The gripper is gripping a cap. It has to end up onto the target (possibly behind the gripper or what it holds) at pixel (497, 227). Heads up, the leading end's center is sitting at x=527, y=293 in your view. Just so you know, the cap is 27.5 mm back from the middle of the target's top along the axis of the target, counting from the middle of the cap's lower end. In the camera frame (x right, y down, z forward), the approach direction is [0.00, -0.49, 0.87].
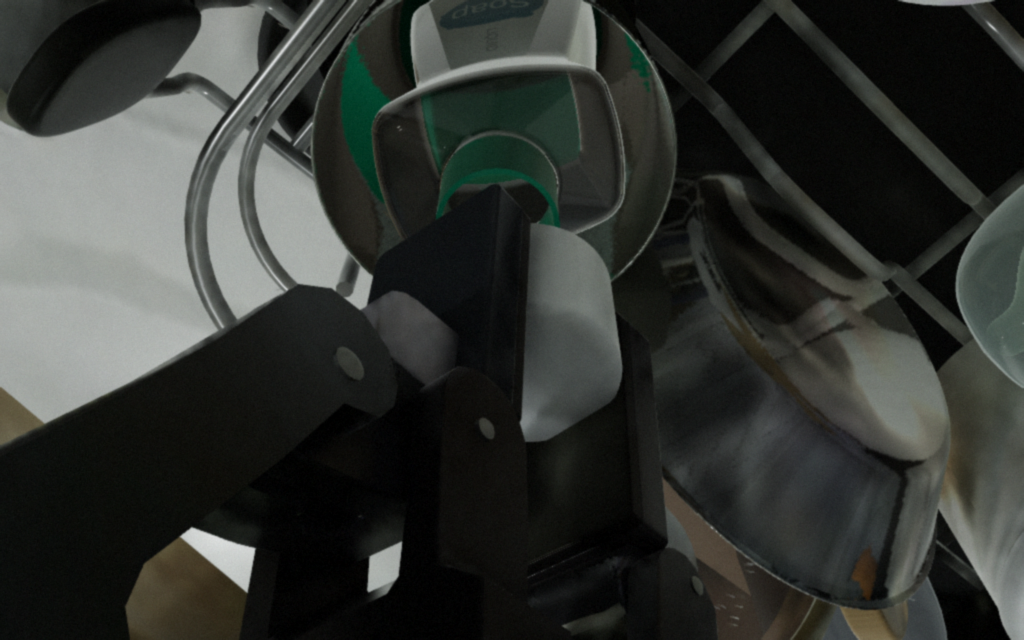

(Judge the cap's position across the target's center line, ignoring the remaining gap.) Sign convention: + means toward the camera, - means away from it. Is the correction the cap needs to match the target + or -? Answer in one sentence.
The correction is -.
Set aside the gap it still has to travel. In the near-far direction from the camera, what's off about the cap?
It's too near the camera.
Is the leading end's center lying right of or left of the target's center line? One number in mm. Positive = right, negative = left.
4.4
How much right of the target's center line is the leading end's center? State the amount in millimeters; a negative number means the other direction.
4.4
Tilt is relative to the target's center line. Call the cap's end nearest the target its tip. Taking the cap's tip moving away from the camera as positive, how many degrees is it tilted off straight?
-8°
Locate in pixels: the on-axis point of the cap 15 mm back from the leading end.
x=530, y=362
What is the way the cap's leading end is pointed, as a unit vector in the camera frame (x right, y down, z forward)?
[-0.02, -0.61, 0.79]
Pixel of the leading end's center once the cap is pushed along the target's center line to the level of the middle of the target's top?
x=524, y=213
